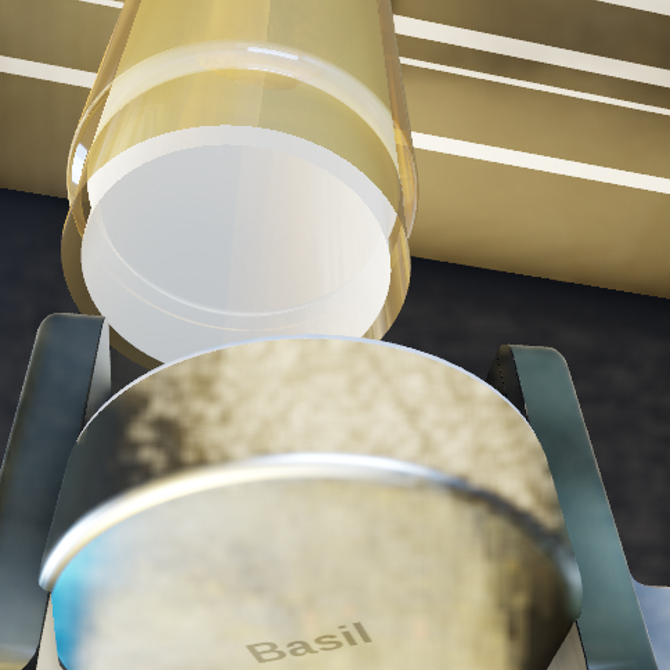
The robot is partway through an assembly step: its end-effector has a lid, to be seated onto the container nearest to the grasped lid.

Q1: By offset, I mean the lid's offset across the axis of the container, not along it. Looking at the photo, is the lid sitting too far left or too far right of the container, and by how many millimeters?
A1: Too far right, 8.3 mm
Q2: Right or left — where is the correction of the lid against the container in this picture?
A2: Left
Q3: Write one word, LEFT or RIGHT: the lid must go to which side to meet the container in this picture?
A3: LEFT
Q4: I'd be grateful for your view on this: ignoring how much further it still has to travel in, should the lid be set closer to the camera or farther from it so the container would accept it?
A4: closer
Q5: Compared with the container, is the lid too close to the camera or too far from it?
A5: Too far
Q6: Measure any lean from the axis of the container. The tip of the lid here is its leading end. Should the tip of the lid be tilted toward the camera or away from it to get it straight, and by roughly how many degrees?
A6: Toward the camera, 3°
